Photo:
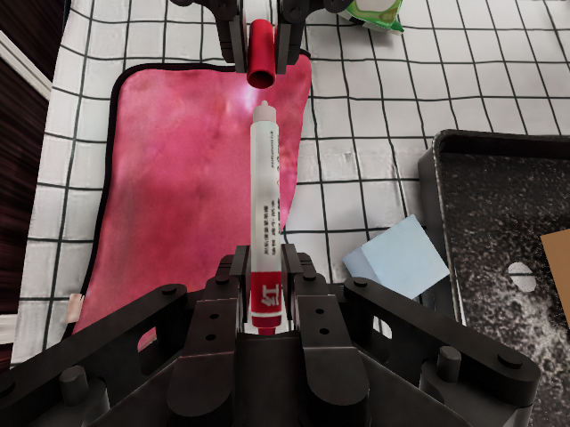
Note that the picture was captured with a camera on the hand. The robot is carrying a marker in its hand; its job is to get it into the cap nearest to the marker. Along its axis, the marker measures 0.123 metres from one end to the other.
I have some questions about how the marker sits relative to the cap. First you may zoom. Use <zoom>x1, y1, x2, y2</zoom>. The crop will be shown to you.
<zoom>190, 50, 330, 190</zoom>
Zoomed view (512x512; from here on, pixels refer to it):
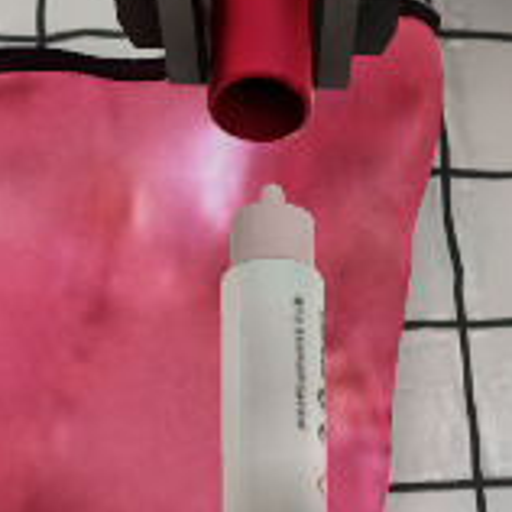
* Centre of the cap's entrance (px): (259, 109)
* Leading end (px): (271, 185)
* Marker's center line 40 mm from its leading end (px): (274, 439)
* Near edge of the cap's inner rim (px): (259, 77)
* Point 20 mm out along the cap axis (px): (259, 222)
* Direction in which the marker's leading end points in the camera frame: [-0.02, -0.99, 0.16]
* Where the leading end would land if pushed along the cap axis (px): (271, 110)
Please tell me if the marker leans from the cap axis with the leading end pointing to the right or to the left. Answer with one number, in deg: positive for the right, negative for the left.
0
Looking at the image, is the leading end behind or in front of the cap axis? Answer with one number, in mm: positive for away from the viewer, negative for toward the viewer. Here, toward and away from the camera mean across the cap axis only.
0
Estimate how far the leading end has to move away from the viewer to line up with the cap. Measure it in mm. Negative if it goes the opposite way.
0
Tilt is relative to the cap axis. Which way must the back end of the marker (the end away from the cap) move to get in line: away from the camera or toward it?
Toward it
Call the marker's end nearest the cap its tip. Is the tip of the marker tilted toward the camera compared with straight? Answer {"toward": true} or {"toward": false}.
{"toward": true}
